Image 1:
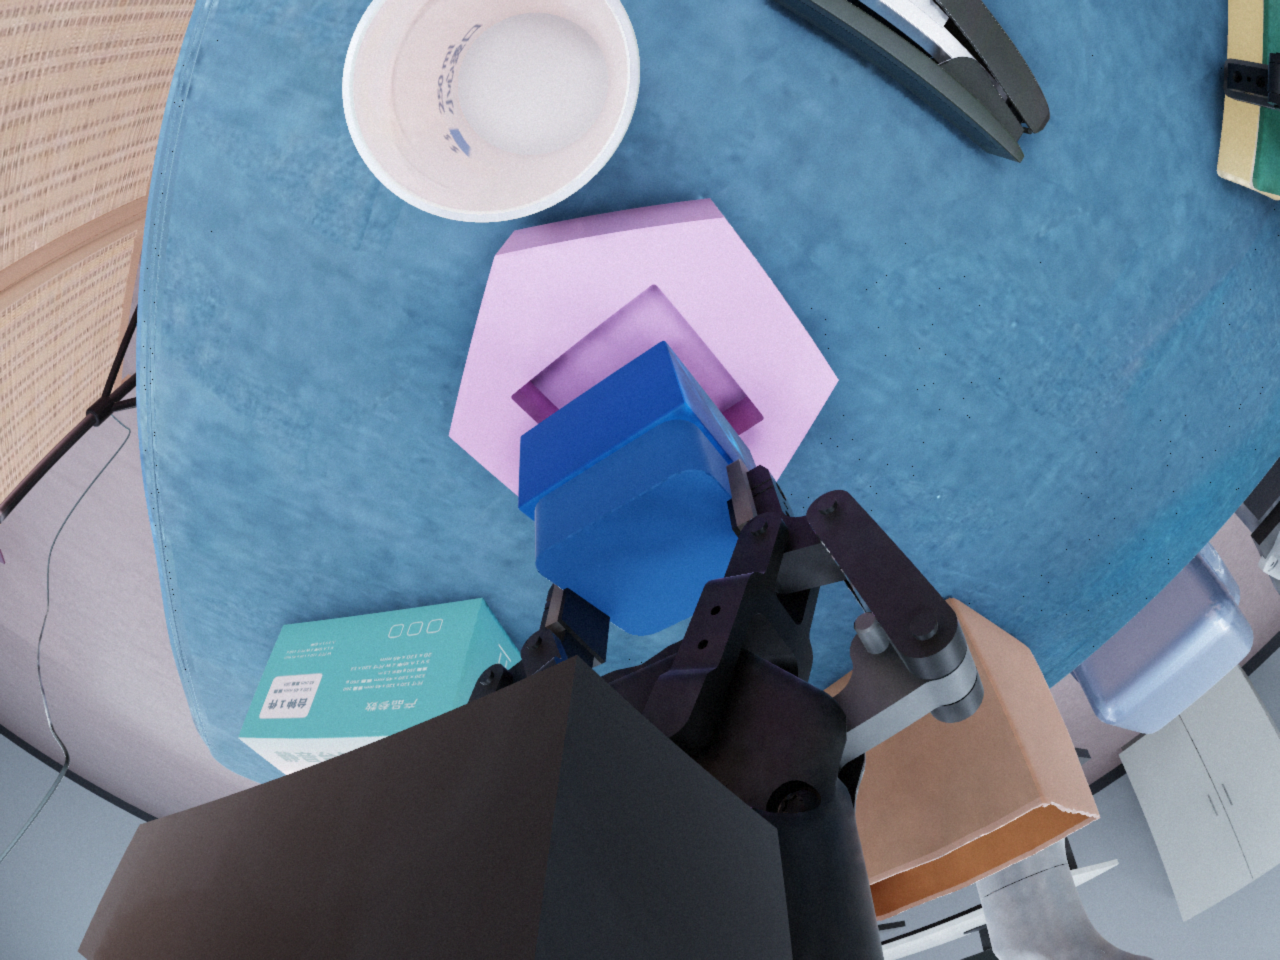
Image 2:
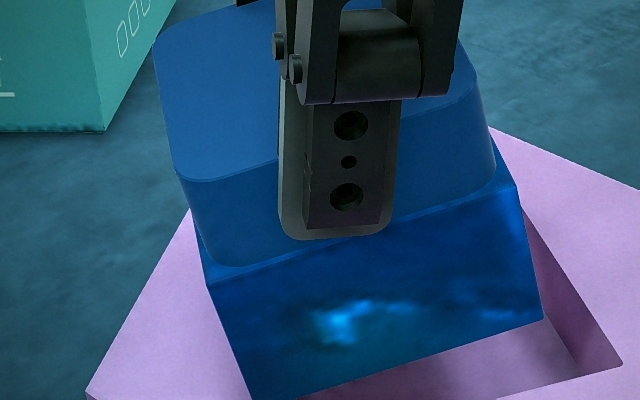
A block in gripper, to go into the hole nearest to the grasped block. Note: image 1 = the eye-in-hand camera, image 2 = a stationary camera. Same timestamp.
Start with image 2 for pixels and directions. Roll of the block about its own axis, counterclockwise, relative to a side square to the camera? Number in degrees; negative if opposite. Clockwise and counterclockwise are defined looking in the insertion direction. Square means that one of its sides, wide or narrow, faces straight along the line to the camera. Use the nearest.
1.2
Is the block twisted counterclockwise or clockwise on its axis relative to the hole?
clockwise
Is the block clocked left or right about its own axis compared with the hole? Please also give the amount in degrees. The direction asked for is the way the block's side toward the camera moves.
left, 3.9 deg
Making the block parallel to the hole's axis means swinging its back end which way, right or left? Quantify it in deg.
right, 8.2 deg
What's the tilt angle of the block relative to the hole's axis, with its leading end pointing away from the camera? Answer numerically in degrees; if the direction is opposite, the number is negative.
3.4
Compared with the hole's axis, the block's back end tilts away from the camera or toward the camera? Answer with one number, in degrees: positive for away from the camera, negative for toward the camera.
-3.4
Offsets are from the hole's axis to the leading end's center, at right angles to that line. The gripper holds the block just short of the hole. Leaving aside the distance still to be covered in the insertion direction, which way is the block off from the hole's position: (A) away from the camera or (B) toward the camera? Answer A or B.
A
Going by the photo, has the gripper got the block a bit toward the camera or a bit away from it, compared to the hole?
A bit away from the camera, 5.2 mm.
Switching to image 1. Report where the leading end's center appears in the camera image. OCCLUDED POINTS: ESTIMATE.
[639, 443]
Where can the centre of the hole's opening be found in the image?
[639, 406]
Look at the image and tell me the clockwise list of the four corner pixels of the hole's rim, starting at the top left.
[509, 397], [654, 282], [765, 418], [627, 507]
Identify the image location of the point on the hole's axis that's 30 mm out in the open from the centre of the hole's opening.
[640, 450]
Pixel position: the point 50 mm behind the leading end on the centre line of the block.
[659, 541]
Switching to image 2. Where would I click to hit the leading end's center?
[368, 271]
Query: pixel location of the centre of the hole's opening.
[419, 306]
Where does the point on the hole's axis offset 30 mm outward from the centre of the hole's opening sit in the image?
[410, 201]
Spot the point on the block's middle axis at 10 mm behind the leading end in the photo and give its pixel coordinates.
[359, 239]
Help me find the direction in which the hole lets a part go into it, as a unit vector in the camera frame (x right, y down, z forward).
[0.10, 0.81, 0.58]
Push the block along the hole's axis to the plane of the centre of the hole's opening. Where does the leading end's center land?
[371, 296]
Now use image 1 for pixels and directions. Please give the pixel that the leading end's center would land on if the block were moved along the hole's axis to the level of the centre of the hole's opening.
[639, 433]
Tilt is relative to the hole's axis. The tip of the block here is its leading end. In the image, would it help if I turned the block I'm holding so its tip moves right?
Yes
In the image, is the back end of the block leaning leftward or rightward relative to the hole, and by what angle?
Rightward, 6.4°
